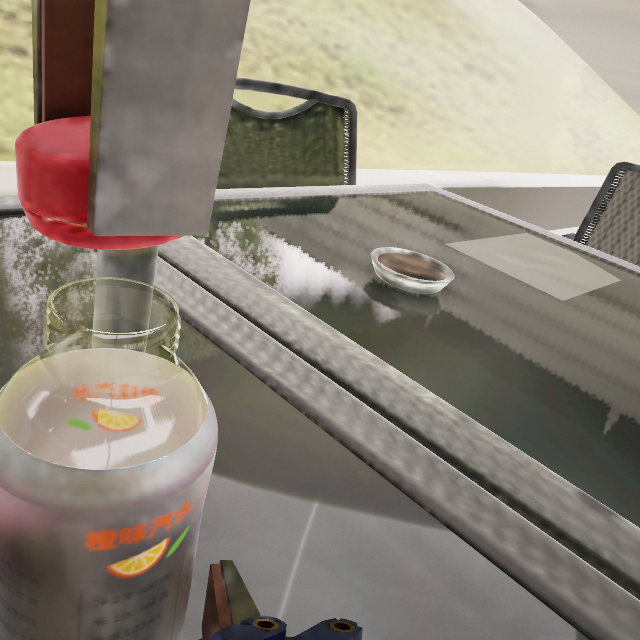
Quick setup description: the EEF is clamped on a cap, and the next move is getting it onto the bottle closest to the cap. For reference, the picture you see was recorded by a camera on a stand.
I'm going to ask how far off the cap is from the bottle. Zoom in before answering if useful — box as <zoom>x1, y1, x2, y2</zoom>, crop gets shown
<zoom>0, 70, 290, 360</zoom>
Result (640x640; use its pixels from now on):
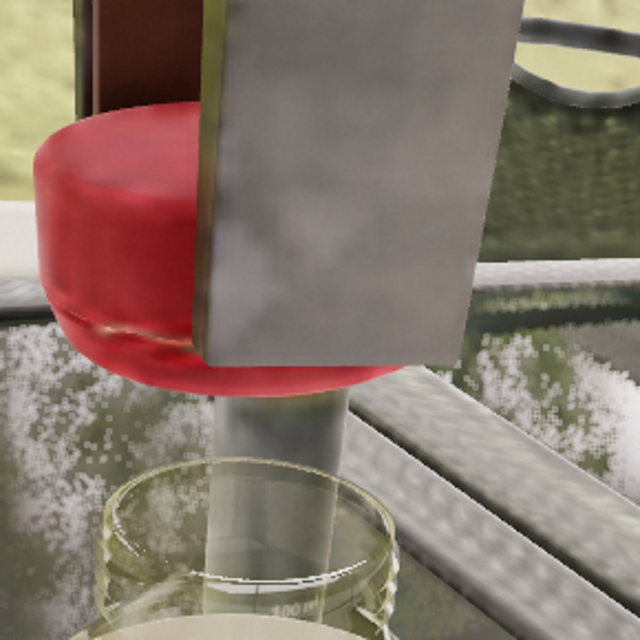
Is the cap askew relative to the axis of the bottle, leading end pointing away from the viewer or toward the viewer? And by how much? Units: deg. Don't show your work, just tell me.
away, 4°
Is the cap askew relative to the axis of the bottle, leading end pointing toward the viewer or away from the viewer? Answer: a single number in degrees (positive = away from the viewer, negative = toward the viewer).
4
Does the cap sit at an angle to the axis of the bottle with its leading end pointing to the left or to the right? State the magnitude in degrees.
right, 8°
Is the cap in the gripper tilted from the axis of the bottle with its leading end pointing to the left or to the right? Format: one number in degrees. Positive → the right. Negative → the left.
8
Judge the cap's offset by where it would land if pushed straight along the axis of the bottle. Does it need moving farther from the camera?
No.
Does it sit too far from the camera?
Yes.
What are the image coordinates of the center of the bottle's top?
(255, 516)
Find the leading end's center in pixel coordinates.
(266, 322)
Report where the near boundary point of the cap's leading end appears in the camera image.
(262, 404)
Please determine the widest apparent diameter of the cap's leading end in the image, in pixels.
388 px
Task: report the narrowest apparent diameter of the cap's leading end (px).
145 px
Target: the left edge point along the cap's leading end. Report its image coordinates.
(65, 324)
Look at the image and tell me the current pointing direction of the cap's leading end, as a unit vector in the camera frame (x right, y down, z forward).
[-0.10, 0.84, 0.54]
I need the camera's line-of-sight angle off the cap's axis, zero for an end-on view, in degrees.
67°
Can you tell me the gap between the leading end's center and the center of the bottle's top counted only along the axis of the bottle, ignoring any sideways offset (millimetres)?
22 mm
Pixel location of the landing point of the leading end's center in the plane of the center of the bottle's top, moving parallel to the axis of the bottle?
(253, 509)
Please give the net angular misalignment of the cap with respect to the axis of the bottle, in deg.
9°
